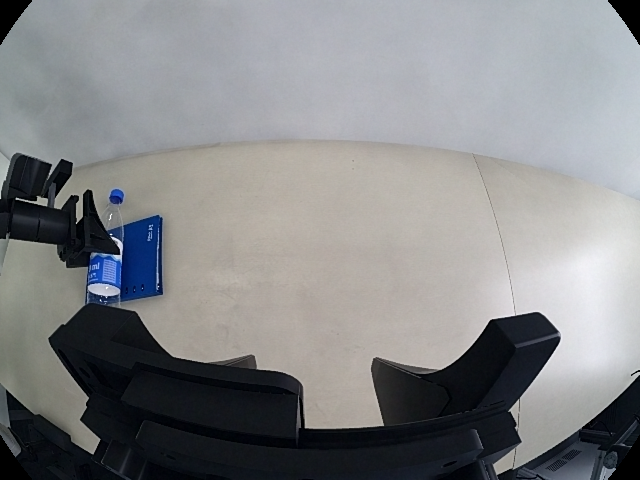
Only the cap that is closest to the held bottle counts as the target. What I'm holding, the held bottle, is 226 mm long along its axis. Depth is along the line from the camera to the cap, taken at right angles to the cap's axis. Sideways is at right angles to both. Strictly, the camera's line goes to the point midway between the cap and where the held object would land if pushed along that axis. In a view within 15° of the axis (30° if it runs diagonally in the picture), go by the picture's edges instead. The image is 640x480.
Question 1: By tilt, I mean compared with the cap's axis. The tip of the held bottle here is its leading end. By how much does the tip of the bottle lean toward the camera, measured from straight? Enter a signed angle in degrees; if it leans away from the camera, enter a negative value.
-3°
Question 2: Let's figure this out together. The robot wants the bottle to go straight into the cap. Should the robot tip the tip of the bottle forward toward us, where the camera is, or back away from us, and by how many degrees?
Forward toward us, 3 degrees.
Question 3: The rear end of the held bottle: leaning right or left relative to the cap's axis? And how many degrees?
2 degrees right
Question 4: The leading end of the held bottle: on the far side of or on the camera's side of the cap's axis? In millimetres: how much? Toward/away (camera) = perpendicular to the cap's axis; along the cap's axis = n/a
Unclear from this view: somewhere between 9.0 mm to the camera's side and 7.0 mm to the far side. I'd look again from closer, or from another side.
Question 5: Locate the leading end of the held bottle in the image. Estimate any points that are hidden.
(114, 200)
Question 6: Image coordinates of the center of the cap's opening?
(115, 199)
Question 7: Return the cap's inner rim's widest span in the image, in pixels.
12
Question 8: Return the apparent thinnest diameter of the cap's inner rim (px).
7
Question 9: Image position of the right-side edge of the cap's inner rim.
(121, 201)
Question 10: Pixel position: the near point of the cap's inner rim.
(116, 196)
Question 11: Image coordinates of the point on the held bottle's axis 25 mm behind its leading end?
(112, 210)
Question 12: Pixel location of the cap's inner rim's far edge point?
(115, 203)
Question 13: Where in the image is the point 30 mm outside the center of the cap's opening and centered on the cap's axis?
(112, 212)
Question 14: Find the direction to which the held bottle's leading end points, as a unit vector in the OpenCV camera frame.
[-0.26, -0.87, 0.42]
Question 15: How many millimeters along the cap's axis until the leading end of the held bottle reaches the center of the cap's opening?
3.2 mm
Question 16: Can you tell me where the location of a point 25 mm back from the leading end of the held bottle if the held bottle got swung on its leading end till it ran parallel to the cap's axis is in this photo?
(112, 210)
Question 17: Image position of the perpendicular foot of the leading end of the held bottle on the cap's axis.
(115, 201)
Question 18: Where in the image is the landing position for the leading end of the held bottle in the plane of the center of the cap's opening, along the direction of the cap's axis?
(115, 199)
